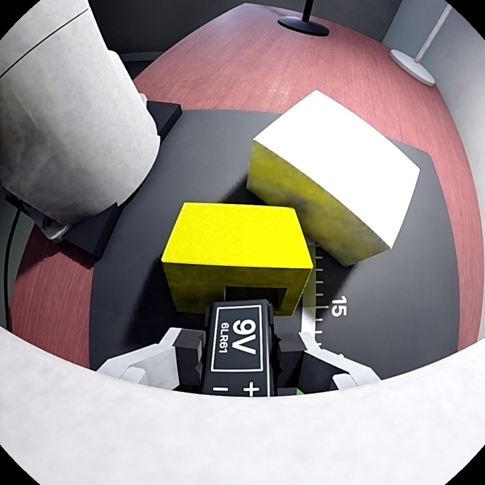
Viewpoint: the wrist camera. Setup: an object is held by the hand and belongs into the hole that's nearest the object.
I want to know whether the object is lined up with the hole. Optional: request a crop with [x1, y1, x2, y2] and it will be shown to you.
[120, 240, 320, 440]
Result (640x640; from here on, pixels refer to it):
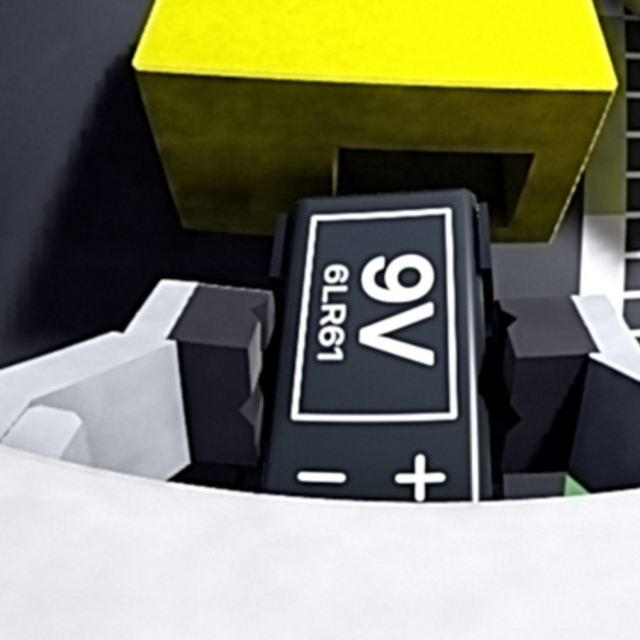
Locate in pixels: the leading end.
(391, 220)
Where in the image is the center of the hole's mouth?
(428, 191)
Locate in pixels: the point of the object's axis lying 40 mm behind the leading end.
(384, 485)
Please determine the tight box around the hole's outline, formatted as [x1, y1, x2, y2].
[332, 147, 535, 227]
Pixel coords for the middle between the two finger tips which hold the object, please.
(382, 336)
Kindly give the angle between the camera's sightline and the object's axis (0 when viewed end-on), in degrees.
58°
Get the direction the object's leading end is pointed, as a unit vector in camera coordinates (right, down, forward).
[0.02, -0.65, 0.76]
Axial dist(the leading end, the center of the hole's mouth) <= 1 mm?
No
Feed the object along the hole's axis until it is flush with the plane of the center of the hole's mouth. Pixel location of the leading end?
(392, 181)
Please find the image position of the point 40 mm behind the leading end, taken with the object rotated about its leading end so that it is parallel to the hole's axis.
(389, 485)
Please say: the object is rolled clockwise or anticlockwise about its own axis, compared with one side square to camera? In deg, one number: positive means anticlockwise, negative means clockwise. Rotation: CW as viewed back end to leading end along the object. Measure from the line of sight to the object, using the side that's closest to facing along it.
9
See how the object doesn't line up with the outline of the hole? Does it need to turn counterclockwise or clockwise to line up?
clockwise
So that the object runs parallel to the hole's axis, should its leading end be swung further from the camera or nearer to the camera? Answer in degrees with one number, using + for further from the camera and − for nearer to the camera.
0
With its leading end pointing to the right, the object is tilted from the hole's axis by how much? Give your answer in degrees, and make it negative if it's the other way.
1
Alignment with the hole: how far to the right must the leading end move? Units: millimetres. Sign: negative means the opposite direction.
5.7
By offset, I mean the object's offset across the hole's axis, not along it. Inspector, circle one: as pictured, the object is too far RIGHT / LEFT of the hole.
Left
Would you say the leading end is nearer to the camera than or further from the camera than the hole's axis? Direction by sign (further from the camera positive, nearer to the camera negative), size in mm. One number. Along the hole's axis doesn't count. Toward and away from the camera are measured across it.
-3.1
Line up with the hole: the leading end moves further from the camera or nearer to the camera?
Further
